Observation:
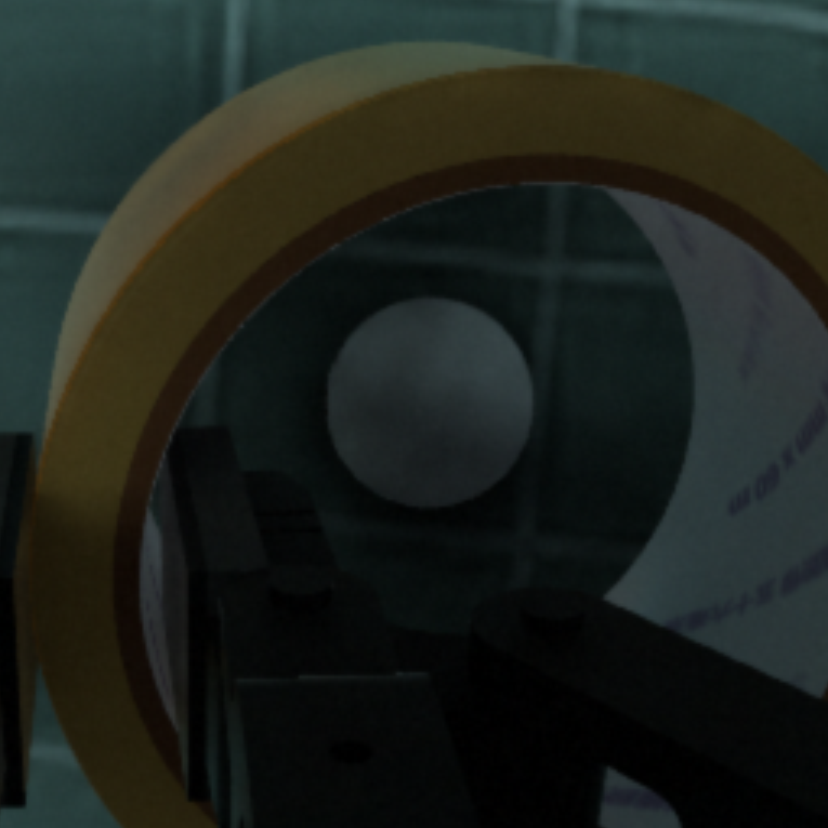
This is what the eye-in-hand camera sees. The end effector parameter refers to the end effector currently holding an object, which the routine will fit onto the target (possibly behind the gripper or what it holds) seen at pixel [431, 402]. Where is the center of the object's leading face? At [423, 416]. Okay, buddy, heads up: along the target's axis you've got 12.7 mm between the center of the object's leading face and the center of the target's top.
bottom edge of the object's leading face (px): [400, 747]
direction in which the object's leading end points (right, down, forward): [0.03, -0.21, 0.98]
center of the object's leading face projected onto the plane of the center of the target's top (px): [417, 410]
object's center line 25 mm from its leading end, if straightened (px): [436, 429]

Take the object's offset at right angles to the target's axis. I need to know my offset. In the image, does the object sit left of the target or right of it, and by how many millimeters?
Left of it, 1.9 mm

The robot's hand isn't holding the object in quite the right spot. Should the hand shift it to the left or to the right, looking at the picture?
It should shift it to the right.

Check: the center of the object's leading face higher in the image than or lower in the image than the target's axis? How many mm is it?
1.1 mm lower

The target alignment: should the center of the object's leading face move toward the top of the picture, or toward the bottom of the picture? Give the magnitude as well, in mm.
1.1 mm up

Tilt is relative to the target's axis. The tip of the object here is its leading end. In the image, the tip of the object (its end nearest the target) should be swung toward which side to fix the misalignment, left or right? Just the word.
right

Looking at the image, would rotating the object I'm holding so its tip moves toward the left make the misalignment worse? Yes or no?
Yes

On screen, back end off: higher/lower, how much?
Lower, 13°

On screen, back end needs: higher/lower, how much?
Higher, 13°
